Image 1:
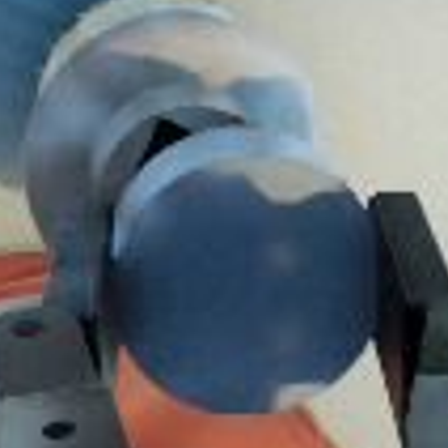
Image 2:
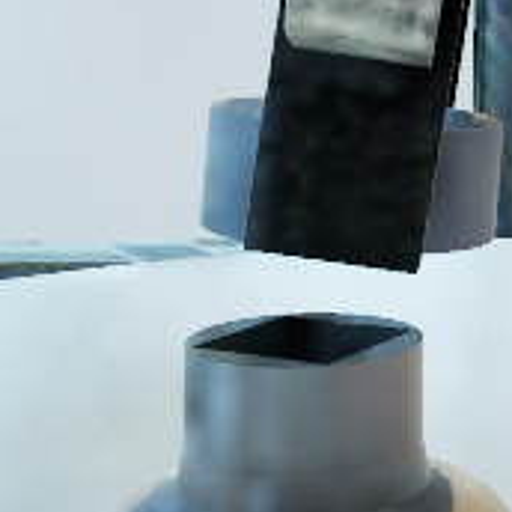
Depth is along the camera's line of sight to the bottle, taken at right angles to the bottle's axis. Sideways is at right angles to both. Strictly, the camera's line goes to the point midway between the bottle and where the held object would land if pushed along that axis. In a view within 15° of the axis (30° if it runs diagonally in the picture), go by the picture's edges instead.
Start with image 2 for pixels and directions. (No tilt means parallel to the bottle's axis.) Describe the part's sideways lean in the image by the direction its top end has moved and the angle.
Right, 4°

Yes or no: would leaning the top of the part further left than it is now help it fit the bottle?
yes

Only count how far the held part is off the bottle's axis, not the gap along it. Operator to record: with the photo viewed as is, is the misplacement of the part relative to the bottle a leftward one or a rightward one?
Rightward

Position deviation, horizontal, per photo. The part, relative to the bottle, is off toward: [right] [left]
Right

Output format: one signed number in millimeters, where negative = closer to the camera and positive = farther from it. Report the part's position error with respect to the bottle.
4.6

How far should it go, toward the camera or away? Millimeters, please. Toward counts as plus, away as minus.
+4.6 mm
